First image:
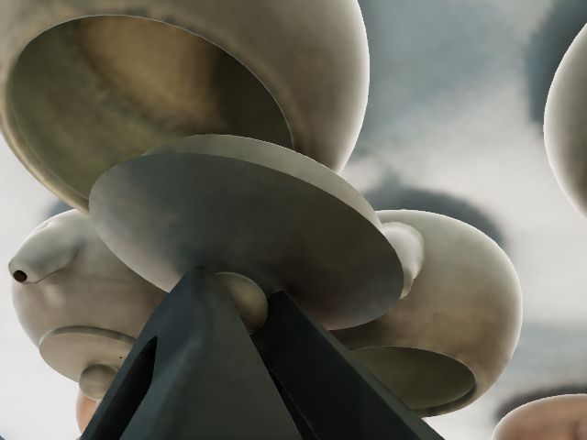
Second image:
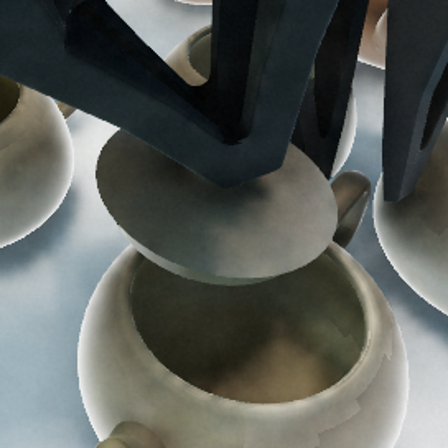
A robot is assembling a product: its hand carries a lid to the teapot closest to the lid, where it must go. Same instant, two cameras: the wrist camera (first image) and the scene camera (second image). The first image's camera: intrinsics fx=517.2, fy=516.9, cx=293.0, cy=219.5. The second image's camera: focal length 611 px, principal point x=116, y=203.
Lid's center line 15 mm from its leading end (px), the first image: x=233, y=293
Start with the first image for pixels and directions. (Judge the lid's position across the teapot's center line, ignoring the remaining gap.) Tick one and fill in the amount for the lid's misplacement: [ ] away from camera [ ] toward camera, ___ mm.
Away from camera, 3.8 mm
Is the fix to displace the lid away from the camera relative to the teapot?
No
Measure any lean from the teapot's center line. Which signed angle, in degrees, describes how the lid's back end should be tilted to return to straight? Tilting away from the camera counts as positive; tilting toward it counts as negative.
-9°
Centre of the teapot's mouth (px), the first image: x=151, y=148
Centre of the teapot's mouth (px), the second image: x=245, y=296
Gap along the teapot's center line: 6.9 mm
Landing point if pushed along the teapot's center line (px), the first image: x=261, y=199
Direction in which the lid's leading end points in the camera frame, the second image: [-0.12, 0.72, 0.69]
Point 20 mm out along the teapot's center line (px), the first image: x=115, y=227
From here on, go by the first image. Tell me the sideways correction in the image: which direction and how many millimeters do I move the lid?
Left, 23.1 mm
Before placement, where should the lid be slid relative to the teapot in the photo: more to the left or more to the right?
It should be slid more to the left.
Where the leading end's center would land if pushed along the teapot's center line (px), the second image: x=207, y=226
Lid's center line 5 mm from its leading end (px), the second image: x=213, y=192
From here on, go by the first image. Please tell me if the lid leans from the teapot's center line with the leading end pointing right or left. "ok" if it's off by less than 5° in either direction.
ok
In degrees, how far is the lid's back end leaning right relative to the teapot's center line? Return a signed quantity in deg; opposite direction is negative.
-3
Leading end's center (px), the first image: x=255, y=225
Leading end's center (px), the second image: x=208, y=207
